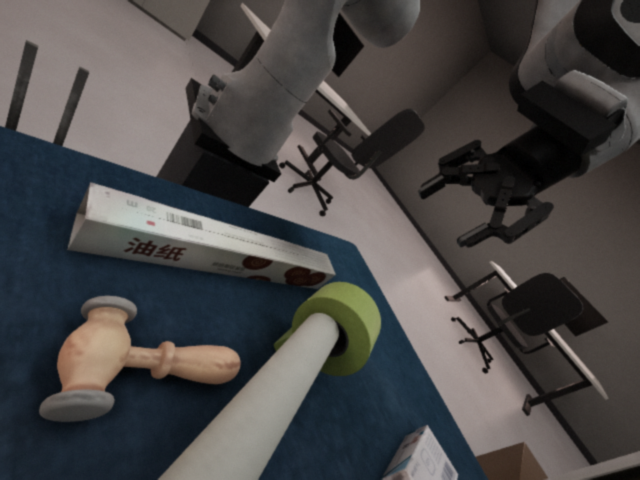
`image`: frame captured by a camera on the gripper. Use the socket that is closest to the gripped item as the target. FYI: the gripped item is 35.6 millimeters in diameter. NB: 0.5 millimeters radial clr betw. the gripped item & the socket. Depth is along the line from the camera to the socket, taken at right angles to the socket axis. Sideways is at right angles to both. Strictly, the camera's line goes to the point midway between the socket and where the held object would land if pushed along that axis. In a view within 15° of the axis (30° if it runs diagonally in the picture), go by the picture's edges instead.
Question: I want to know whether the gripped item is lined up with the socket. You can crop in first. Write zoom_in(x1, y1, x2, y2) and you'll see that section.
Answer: zoom_in(230, 260, 410, 440)
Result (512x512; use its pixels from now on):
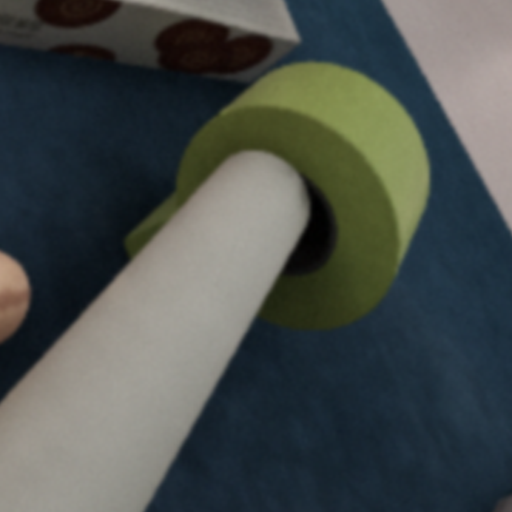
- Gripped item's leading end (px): (259, 200)
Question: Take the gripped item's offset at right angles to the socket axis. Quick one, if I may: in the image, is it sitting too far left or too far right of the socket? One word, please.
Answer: left
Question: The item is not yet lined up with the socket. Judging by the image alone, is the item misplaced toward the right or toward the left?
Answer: Toward the left
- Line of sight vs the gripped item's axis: 32°
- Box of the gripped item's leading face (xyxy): [211, 150, 309, 249]
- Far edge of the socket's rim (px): (253, 253)
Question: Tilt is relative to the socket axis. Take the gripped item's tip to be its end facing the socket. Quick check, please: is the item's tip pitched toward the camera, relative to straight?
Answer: No
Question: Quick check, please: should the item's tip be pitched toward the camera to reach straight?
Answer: Yes
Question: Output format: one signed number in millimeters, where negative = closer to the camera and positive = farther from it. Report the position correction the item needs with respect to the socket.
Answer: 2.8
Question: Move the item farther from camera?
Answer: Yes
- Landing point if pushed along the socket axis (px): (263, 195)
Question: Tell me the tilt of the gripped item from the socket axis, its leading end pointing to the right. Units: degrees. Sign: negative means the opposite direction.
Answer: -2
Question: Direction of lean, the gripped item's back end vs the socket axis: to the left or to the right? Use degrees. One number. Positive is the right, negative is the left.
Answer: 2
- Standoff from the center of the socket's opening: 3.1 mm
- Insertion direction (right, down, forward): [0.40, -0.18, 0.90]
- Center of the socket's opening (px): (280, 220)
